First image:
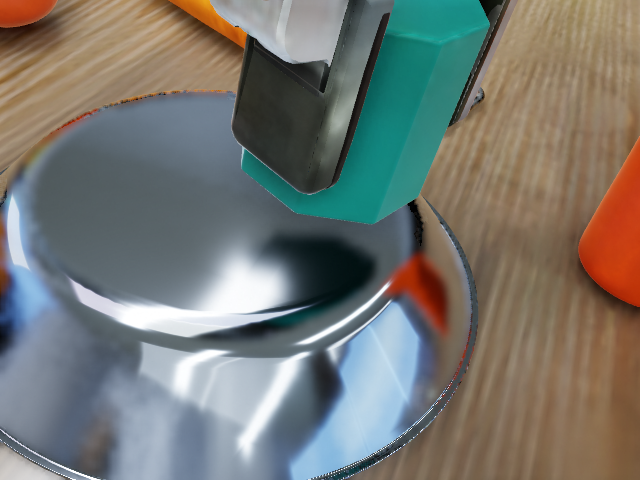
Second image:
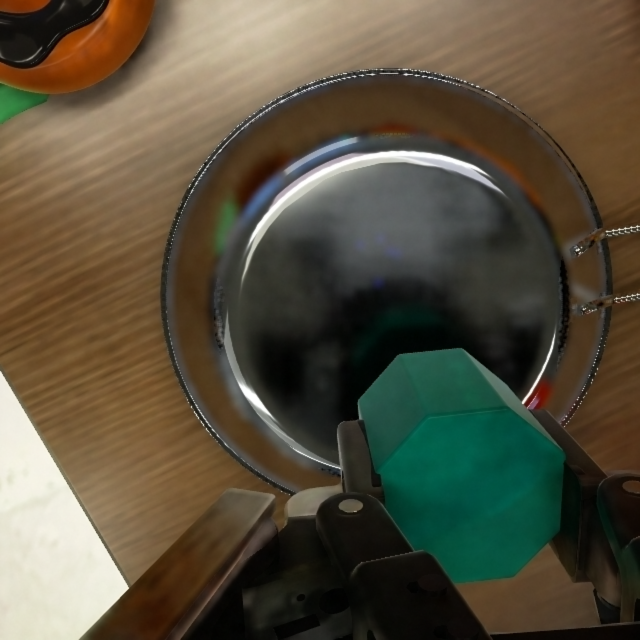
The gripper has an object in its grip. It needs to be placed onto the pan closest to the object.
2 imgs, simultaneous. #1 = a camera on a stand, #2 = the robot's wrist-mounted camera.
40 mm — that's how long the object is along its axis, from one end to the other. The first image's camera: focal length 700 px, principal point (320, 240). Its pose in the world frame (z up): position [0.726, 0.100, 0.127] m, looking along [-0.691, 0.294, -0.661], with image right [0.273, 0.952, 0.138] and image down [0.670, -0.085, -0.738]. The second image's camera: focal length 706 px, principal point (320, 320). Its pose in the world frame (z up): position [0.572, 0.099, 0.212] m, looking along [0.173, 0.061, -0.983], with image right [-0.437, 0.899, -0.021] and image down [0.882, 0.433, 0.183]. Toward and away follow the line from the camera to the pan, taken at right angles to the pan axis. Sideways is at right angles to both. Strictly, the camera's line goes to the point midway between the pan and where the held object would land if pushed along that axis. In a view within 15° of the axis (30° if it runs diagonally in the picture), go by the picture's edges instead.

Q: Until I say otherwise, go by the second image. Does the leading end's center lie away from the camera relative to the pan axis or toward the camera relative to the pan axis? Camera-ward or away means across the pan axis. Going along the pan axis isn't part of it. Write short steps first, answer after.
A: The second image: leading end at (433, 421), pan at (388, 321)
The first image: leading end at (329, 162), pan at (223, 188)
Let g be the gap along the axis, d the offset away from the second image's camera, and s the offset to the right in the second image
s ≈ 1.0 mm
In the second image it looks 27.4 mm out along the axis: 0.2 g + 0.98 d - 0.01 s = 27.4
In the first image it looks 7.0 mm out along the axis: 0.79 g - 0.3 d + 0.54 s = 7.0
Solving: g = 17.4 mm, d = 24.4 mm
Final answer: away
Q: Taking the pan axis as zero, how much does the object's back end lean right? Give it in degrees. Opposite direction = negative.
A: 1
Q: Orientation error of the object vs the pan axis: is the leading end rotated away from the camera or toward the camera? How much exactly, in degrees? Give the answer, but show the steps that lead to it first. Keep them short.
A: If it were straight, the object would be seen about 20° from end-on
It's seen about 25° from end-on
Its back end leans 25 - 20 = 5° away from the camera, so its leading end points toward the camera
Final answer: 5° toward
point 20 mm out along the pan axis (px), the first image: (228, 115)
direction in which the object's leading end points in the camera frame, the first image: [-0.22, 0.72, 0.66]
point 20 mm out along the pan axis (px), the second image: (394, 337)
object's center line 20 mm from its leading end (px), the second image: (450, 456)
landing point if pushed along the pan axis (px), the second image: (425, 400)
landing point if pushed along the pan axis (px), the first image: (318, 224)
